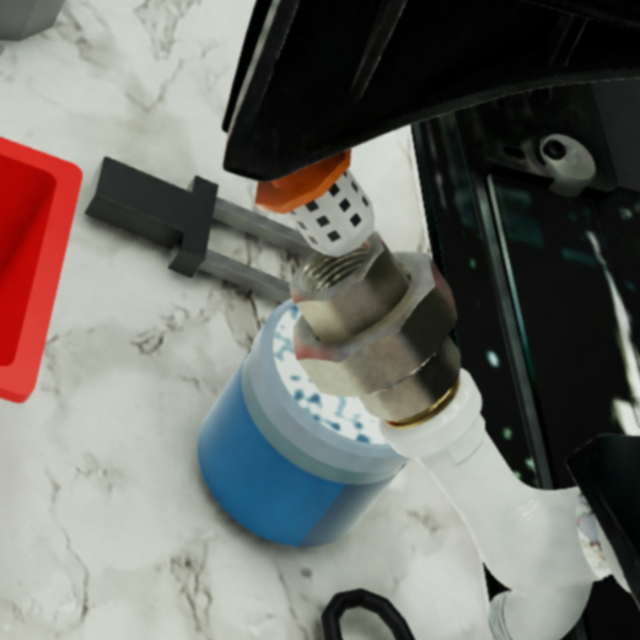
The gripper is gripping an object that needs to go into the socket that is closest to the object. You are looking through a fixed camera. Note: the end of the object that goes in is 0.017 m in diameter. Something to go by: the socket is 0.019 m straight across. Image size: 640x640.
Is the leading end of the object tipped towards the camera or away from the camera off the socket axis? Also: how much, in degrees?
Away, 3.2°
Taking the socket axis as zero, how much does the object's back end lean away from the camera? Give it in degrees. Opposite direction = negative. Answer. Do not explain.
-3.2
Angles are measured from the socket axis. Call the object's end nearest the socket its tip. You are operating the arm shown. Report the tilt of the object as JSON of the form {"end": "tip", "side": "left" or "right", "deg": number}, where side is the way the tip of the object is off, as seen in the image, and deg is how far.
{"end": "tip", "side": "right", "deg": 1.9}
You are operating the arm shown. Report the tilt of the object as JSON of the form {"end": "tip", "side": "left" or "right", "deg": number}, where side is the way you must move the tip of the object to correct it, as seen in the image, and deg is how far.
{"end": "tip", "side": "left", "deg": 1.9}
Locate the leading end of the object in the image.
(350, 236)
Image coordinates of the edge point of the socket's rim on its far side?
(324, 249)
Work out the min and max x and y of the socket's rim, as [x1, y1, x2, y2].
[300, 238, 367, 290]
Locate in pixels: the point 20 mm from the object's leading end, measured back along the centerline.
(307, 177)
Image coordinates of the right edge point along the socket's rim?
(366, 242)
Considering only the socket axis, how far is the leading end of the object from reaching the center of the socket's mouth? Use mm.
3.7 mm
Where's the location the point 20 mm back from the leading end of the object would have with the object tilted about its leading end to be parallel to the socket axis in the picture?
(308, 174)
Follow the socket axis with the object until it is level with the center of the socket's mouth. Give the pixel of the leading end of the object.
(357, 247)
